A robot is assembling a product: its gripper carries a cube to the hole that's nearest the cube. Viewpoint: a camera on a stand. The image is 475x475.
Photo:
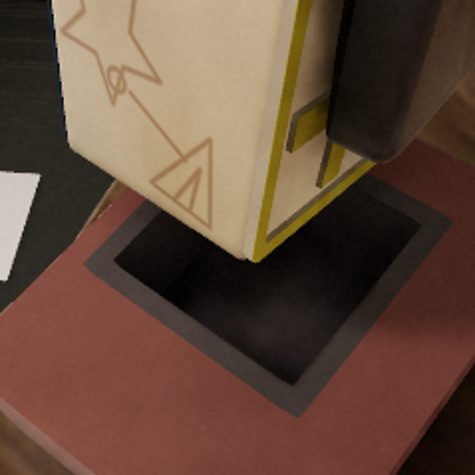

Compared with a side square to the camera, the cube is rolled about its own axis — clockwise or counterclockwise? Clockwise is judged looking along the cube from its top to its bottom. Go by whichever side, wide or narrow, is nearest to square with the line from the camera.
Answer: Clockwise
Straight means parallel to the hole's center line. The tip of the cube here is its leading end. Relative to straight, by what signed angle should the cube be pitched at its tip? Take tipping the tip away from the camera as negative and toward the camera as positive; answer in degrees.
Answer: -12°
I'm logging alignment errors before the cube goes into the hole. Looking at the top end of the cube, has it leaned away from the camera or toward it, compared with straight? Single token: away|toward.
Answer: away
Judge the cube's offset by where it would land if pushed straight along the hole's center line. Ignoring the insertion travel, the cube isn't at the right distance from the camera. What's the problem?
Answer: It's too far from the camera.
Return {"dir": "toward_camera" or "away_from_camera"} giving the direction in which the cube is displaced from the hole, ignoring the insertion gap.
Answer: {"dir": "away_from_camera"}
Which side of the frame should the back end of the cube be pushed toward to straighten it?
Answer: Left
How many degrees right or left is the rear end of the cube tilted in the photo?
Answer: 9° right.
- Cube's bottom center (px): [226, 154]
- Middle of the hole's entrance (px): [265, 243]
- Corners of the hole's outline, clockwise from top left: [243, 125], [426, 220], [292, 386], [108, 264]
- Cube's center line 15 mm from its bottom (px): [242, 36]
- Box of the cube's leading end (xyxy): [59, 68, 384, 270]
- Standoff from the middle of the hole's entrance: 10 mm
